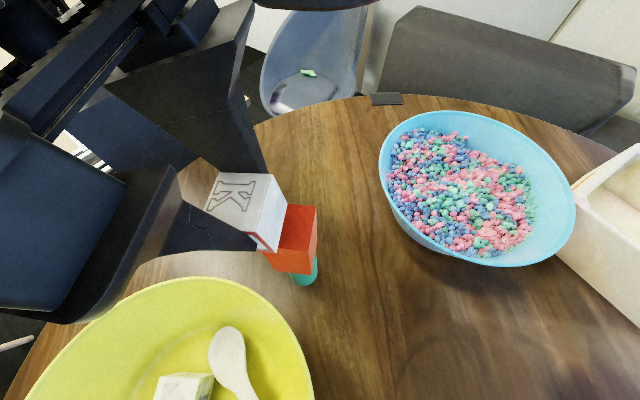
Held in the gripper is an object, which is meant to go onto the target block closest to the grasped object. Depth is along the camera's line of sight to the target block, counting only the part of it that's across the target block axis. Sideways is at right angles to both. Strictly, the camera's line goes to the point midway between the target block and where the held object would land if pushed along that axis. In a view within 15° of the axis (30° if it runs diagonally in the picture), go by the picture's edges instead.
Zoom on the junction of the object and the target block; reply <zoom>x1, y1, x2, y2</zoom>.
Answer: <zoom>130, 150, 340, 360</zoom>
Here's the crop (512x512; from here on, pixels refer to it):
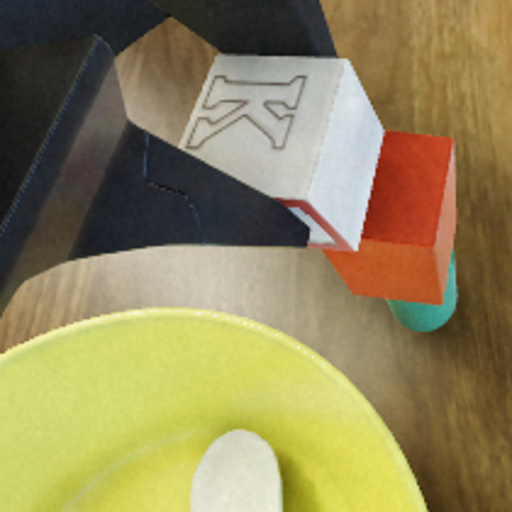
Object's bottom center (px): (313, 184)
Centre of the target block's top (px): (384, 181)
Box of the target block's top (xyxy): [307, 121, 454, 250]
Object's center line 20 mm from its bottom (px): (279, 144)
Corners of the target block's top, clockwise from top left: (339, 121), (454, 136), (435, 250), (307, 231)
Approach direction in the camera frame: [-0.01, 0.49, 0.87]
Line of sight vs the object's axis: 31.7°
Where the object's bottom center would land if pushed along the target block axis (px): (317, 191)
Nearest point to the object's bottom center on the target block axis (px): (382, 174)
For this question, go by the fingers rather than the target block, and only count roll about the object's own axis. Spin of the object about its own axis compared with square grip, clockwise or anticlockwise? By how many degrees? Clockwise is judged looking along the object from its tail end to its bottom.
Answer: Clockwise, 1.2°
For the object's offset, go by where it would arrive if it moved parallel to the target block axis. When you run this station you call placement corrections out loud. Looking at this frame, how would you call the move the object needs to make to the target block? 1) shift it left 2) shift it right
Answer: 2
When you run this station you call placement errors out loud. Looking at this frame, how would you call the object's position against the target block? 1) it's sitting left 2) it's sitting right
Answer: 1
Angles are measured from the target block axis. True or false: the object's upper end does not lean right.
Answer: true
